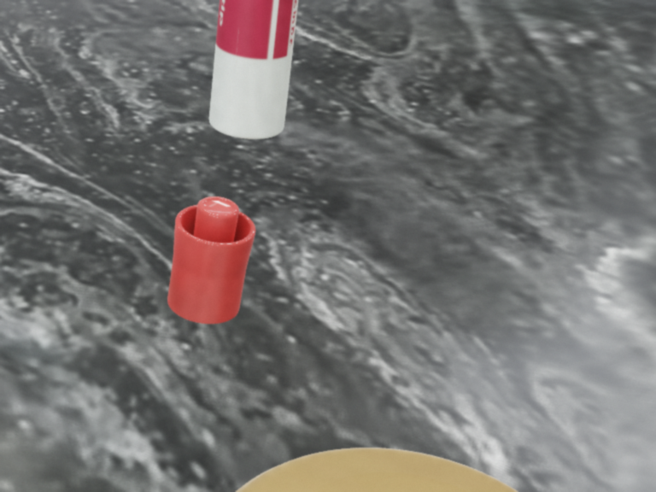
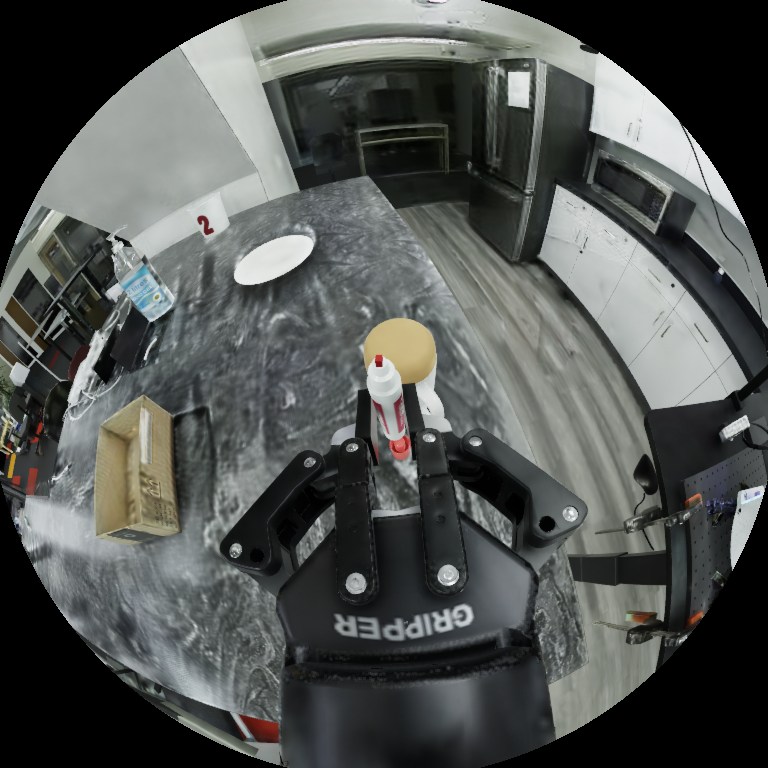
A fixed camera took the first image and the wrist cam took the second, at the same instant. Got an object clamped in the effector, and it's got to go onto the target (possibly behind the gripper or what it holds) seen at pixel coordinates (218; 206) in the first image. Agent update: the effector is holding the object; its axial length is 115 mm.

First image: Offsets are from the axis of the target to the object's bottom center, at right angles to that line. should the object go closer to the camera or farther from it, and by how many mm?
farther from the camera, 1 mm
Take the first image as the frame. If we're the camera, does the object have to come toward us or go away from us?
away from us
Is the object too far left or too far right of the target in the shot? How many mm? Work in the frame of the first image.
Right, 3 mm
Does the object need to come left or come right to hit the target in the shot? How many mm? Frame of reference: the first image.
Left, 3 mm
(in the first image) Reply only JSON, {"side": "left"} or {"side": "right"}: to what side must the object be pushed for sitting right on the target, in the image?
{"side": "left"}
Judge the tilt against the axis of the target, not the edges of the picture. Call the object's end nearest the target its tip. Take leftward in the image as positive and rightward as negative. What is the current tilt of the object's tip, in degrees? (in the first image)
-3°
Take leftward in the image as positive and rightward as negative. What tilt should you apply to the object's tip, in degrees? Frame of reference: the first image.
3°
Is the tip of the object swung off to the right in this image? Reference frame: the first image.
Yes.
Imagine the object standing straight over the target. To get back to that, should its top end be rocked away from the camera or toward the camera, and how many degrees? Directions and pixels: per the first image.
Toward the camera, 6 degrees.
